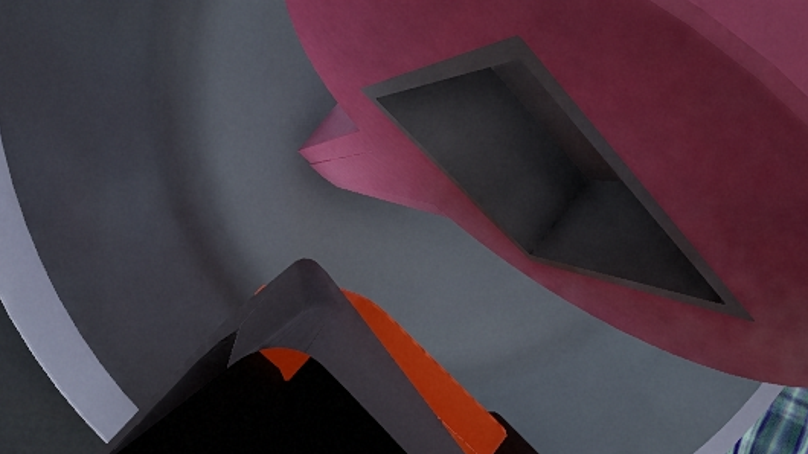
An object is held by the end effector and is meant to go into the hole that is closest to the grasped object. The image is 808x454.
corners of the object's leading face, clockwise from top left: (300, 272), (373, 298), (518, 440), (415, 380)
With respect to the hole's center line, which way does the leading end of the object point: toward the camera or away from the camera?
away
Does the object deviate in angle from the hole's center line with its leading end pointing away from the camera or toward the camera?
away
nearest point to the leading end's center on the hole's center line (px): (400, 347)
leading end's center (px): (398, 348)
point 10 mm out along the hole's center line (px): (471, 257)
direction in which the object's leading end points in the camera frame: [0.64, -0.74, 0.19]
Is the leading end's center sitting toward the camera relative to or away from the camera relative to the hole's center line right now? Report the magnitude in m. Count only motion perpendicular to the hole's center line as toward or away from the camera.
0.0149 m away
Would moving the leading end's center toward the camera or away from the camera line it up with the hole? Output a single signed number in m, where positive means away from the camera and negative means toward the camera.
-0.0149
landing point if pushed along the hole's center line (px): (502, 217)
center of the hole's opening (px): (526, 187)
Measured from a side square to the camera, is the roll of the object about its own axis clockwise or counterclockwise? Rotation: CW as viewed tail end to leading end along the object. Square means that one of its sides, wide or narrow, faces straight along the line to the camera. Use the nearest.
clockwise
